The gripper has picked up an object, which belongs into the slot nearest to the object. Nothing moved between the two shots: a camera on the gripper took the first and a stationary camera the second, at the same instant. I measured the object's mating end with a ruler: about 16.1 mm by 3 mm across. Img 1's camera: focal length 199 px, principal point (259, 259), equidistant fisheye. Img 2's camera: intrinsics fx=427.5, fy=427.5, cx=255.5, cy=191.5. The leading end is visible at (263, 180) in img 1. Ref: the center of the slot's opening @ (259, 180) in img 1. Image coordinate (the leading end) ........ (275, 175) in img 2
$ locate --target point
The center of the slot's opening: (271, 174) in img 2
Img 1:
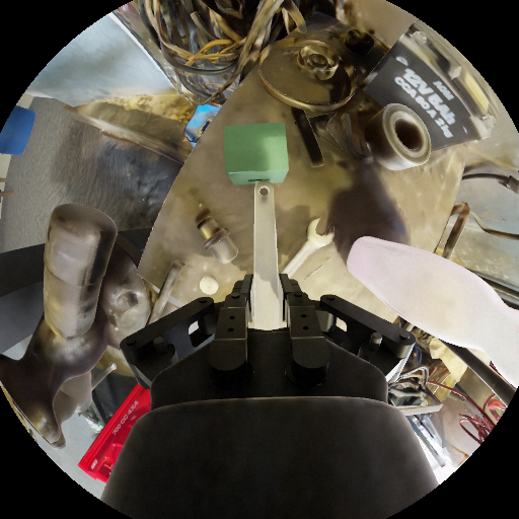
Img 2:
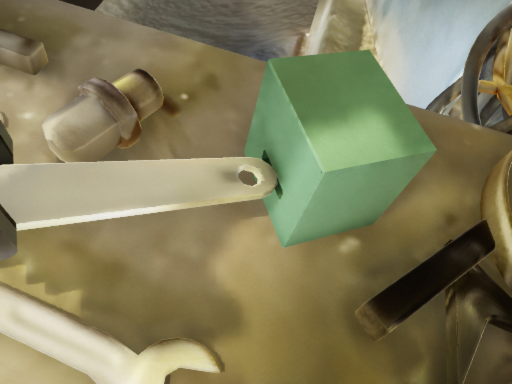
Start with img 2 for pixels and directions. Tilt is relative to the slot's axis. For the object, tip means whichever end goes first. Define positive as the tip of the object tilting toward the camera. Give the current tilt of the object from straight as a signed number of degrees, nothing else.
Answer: -6.1

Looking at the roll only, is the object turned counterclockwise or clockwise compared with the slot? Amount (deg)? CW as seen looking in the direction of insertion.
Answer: 1.2 degrees clockwise

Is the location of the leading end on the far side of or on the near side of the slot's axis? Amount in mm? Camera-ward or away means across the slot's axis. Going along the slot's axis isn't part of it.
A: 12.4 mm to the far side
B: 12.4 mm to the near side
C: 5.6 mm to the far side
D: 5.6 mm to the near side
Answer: D

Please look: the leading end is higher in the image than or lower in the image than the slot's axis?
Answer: Lower

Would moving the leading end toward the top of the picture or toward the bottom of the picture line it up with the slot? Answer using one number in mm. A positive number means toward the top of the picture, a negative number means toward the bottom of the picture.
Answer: 0.7
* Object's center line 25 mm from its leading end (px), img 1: (264, 210)
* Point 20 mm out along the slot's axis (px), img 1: (260, 203)
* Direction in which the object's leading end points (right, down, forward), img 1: [-0.02, -1.00, -0.05]
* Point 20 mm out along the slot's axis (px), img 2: (215, 184)
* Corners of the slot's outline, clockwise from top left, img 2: (264, 148), (283, 192), (279, 200), (261, 157)
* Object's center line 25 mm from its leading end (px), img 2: (202, 181)
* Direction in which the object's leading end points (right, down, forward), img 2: [0.90, -0.09, 0.43]
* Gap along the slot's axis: 1.1 mm
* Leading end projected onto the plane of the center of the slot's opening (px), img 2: (278, 175)
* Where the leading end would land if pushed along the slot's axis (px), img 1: (263, 178)

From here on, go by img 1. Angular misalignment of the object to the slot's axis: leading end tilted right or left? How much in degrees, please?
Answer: 1.5 degrees right

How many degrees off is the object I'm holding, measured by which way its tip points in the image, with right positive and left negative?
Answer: 1.5°

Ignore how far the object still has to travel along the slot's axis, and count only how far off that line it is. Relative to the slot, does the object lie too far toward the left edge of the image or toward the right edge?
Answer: It lies too far toward the right edge.

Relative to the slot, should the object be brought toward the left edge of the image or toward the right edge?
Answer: It should be brought toward the left edge.
